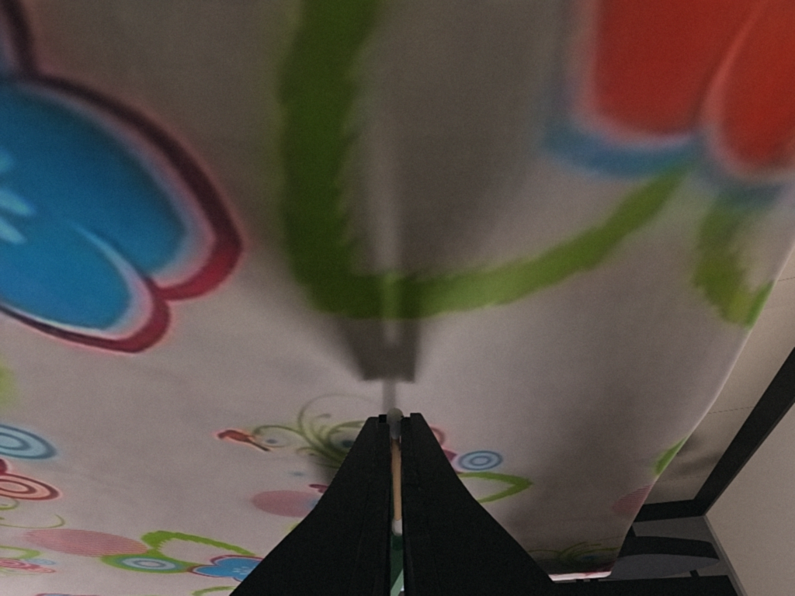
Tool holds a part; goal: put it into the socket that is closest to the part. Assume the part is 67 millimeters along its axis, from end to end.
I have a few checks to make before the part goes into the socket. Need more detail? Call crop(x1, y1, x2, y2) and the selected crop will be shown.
crop(330, 470, 430, 570)
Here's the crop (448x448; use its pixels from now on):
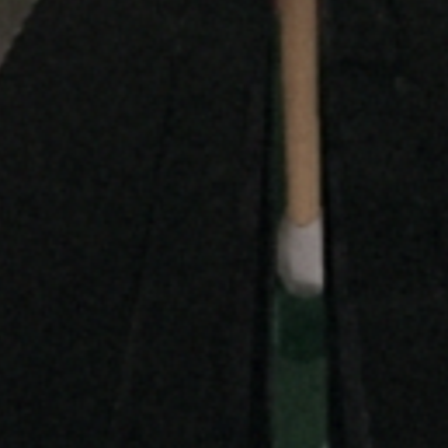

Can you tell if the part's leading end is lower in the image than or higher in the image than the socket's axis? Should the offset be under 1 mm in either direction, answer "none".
Higher

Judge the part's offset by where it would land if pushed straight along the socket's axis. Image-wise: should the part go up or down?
Down

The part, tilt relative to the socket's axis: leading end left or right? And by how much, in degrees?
Right, 1 degree

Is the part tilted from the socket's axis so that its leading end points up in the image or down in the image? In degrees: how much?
Down, 7 degrees

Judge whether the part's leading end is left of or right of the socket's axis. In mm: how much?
Right, 0.1 mm
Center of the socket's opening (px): (304, 321)
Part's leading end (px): (305, 281)
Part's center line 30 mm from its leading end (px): (300, 83)
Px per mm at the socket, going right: 13.7
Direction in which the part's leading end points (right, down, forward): [0.01, 0.79, 0.62]

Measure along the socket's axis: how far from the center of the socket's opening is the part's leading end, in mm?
Can't tell exactly from nearly end-on: about 0 to 13 mm. A side view would help.
